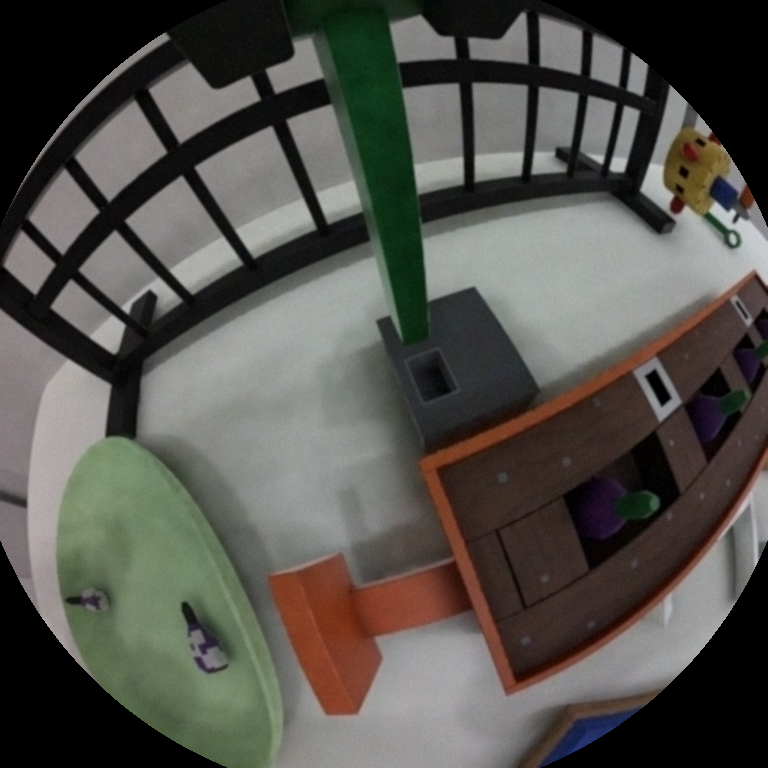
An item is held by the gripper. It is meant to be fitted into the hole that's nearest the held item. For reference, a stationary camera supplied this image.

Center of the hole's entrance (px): (431, 375)
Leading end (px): (411, 336)
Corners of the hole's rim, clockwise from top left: (406, 361), (438, 349), (458, 389), (423, 403)
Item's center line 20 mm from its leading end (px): (400, 273)
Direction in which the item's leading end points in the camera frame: [0.17, 0.42, 0.89]
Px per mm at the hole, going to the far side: 3.1
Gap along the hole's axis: 20.9 mm
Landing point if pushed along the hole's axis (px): (417, 375)
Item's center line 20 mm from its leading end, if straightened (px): (399, 274)

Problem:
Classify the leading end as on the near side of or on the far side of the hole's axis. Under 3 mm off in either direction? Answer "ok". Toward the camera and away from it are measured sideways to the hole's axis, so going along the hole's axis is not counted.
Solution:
ok

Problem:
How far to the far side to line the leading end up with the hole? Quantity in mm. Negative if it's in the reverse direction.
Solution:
-0.4

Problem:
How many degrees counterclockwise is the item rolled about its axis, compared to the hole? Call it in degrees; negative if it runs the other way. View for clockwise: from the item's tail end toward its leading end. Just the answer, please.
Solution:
-0.3

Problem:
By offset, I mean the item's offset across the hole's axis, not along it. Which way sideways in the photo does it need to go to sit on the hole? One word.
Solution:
right

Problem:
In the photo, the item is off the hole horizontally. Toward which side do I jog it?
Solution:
The right side

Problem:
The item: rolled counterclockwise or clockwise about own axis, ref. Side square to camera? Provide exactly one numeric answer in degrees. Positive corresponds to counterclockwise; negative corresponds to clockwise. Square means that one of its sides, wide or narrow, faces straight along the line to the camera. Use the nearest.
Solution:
13.3
